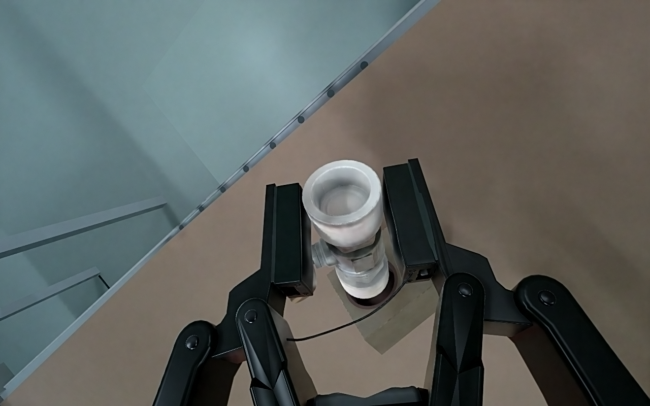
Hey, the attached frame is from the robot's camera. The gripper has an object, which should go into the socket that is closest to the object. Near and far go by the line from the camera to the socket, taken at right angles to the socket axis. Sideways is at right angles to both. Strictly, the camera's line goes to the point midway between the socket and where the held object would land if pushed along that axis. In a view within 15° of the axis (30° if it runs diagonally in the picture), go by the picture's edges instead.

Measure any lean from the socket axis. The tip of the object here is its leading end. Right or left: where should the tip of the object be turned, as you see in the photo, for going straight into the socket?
right
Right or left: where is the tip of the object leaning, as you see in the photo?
left
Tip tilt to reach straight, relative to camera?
17.2° toward the camera.
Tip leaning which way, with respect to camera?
Away from the camera.
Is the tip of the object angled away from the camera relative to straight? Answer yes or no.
yes
